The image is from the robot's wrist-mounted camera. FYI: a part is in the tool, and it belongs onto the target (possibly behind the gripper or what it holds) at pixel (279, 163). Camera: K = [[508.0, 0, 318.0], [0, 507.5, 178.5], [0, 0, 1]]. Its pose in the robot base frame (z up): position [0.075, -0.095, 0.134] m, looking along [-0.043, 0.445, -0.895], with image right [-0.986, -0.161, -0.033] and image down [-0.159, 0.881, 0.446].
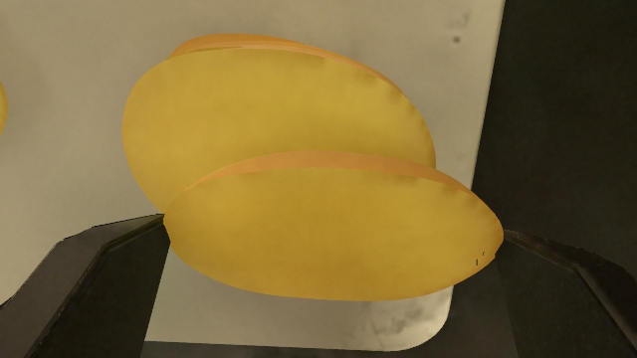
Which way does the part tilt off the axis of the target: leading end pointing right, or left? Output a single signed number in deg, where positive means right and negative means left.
-3

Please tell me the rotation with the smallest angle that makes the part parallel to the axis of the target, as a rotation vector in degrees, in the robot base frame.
[25, 4, 0]

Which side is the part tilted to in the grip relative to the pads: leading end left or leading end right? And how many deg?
0 degrees

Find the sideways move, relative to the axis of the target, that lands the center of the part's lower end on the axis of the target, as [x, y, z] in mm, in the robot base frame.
[13.6, -5.5, 0.0]

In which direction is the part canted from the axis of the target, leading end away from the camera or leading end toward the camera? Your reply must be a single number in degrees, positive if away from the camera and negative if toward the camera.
-25

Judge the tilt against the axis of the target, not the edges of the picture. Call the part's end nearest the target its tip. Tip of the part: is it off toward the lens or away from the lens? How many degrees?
Toward the lens, 25°

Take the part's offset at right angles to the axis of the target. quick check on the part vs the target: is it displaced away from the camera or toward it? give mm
away from the camera, 6.1 mm

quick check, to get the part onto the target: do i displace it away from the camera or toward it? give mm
toward the camera, 6.1 mm

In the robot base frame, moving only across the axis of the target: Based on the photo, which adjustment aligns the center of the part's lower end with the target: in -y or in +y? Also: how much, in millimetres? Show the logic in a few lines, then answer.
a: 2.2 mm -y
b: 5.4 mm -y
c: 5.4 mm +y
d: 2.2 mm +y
Move right ≈ -13.3 mm, along [-1.00, -0.05, 0.00]
Move away from the camera ≈ -6.1 mm, along [-0.05, 1.00, 0.00]
y: -13.3 × -0.05 + -6.1 × 1.0 = -5.4 mm
So: b

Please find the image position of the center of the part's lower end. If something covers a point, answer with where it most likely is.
x=333, y=223

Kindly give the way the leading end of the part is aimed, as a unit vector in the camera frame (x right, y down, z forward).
[0.02, -0.78, 0.62]

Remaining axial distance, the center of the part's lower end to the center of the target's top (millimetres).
13.4 mm

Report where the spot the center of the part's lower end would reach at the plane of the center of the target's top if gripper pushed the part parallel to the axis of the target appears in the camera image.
x=333, y=193

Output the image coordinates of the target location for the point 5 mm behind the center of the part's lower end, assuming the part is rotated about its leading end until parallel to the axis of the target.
x=333, y=236

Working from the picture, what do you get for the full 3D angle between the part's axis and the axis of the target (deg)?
25 degrees
